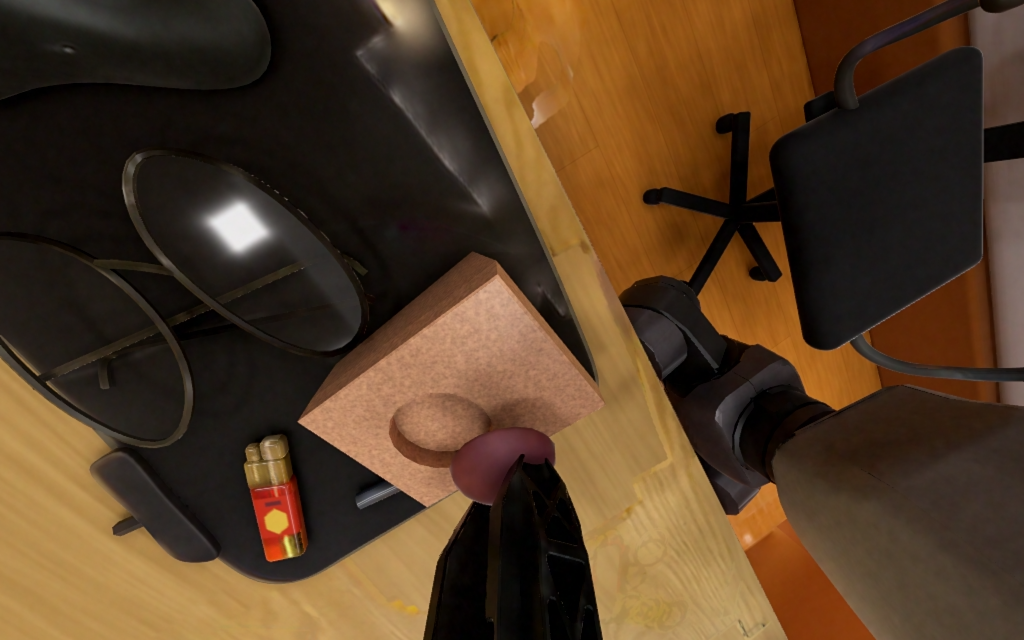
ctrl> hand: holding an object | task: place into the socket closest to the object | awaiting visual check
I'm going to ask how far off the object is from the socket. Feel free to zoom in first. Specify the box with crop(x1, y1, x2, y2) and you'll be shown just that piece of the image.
crop(330, 230, 740, 640)
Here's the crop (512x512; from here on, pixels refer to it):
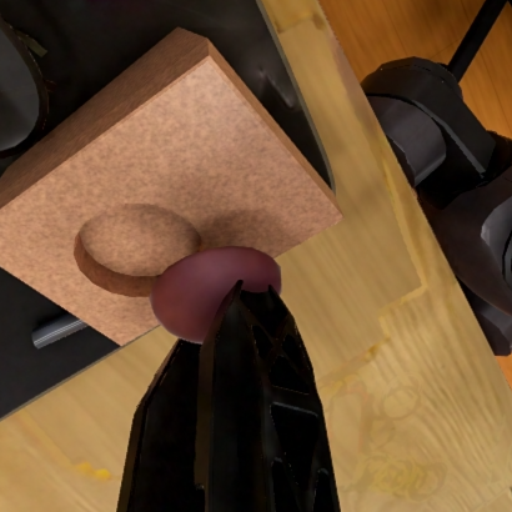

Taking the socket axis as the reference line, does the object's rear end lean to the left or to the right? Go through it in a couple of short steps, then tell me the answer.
Leading end at (215, 280)
10 mm back along its center line: (221, 313)
If it were straight, that would be at (217, 309)
The difference has a component of 5.4 px to the right
At about 3.51 px/mm, that's 5.4 / 3.51 = 1.5 mm
Its rear end leans asin(1.5 / 10) = 9° that way, so its leading end points to the left
Answer: right

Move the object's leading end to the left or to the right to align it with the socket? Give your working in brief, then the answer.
Leading end at (215, 280), socket at (139, 253)
Gap along the axis ≈ 20.0 mm
Pushed straight in, it lands at (212, 232)
Its miss has a component of 72.1 px to the right
Scale that way ≈ 2.92 px/mm
Offset = 72.1 / 2.92 = 24.7 mm
Answer: left

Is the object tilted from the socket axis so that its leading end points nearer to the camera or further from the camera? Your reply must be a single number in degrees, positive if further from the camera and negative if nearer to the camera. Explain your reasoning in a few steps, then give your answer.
Leading end at (215, 280)
10 mm back along its center line: (221, 313)
If it were straight, that would be at (217, 309)
The difference has a component of 4.8 px further from the camera
At about 2.35 px/mm, that's 4.8 / 2.35 = 2.0 mm
Its rear end leans asin(2.0 / 10) = 12° that way, so its leading end points nearer to the camera
Answer: -12

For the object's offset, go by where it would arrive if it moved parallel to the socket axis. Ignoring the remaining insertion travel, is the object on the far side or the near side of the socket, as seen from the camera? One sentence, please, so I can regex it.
It is on the near side.

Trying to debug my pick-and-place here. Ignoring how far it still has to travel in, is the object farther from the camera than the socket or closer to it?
Closer

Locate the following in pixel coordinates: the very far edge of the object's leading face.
(208, 310)

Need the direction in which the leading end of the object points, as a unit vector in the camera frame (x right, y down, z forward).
[-0.20, -0.65, 0.73]

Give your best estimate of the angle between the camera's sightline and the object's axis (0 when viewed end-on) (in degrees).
63

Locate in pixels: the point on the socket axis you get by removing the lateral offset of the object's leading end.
(132, 303)
